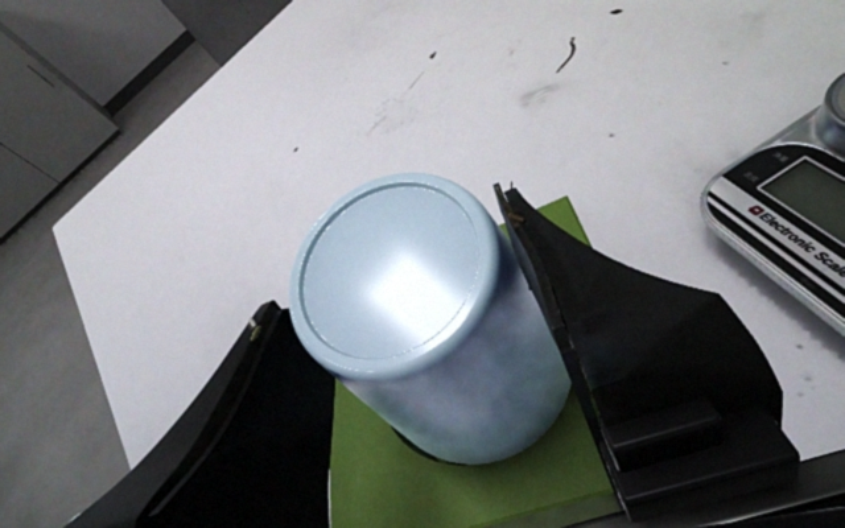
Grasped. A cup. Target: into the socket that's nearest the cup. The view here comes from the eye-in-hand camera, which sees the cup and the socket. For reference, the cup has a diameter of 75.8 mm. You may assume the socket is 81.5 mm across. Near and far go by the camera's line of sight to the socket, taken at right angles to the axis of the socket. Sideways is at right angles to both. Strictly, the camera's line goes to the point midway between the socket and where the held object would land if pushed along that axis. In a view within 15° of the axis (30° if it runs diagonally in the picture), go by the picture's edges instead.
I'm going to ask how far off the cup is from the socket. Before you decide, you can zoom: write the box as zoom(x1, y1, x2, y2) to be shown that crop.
zoom(270, 88, 710, 528)
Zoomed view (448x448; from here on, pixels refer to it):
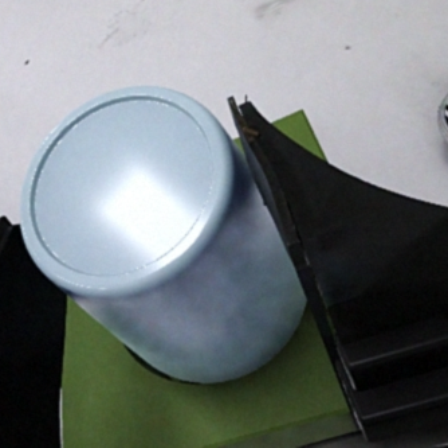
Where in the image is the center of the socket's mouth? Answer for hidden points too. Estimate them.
(200, 273)
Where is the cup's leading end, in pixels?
(204, 273)
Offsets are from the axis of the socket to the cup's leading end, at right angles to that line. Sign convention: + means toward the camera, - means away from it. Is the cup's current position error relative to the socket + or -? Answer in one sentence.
The error is +.
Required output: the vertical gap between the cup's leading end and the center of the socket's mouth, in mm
7.3 mm
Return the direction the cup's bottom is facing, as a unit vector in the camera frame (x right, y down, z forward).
[0.34, 0.43, 0.84]
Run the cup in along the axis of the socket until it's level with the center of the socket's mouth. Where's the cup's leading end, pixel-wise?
(211, 281)
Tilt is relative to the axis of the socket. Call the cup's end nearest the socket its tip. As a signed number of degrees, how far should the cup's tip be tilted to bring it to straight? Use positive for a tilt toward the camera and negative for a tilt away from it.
+11°
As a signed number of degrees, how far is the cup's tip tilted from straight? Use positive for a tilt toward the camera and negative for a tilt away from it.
-11°
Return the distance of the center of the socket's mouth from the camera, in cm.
20.2 cm
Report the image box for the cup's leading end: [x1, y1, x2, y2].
[113, 181, 309, 382]
